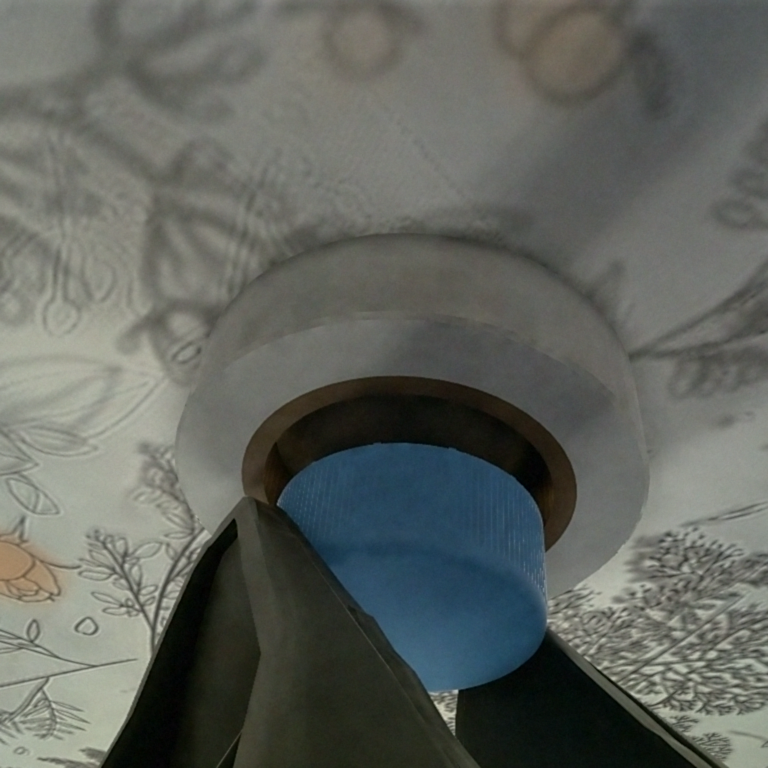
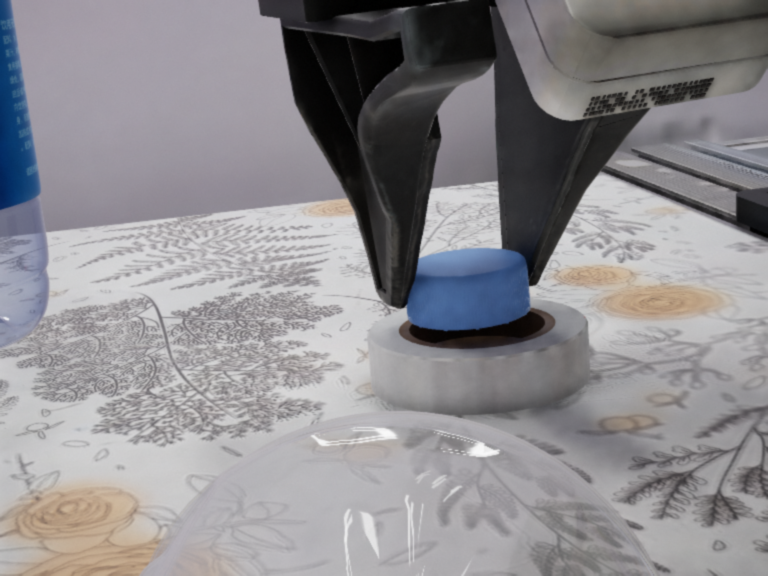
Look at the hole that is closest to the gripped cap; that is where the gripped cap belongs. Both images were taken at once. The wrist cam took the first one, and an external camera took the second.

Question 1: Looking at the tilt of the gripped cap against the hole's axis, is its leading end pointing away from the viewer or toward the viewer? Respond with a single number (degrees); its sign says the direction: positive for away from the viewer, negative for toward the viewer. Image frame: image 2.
0

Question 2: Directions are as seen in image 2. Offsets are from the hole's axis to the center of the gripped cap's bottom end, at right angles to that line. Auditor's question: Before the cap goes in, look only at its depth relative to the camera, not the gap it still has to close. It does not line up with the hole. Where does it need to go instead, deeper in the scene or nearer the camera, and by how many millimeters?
Nearer the camera, 0.8 mm

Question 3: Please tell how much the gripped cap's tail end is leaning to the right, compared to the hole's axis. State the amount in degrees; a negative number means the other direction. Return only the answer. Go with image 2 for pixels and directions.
-1
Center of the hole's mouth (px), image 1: [406, 496]
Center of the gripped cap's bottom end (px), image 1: [407, 528]
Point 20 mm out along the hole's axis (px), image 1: [394, 643]
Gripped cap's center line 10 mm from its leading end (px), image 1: [403, 600]
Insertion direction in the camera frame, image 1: [0.09, -0.69, 0.72]
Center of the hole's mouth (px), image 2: [476, 325]
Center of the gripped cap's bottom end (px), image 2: [469, 312]
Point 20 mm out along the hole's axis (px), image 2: [472, 251]
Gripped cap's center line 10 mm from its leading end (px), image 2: [465, 276]
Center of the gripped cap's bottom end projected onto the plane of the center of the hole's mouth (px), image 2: [469, 324]
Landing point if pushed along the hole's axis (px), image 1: [409, 506]

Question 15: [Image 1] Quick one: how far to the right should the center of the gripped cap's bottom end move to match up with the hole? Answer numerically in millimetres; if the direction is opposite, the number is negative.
-0.5

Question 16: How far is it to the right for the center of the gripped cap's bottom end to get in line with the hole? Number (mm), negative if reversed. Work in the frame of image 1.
-0.5
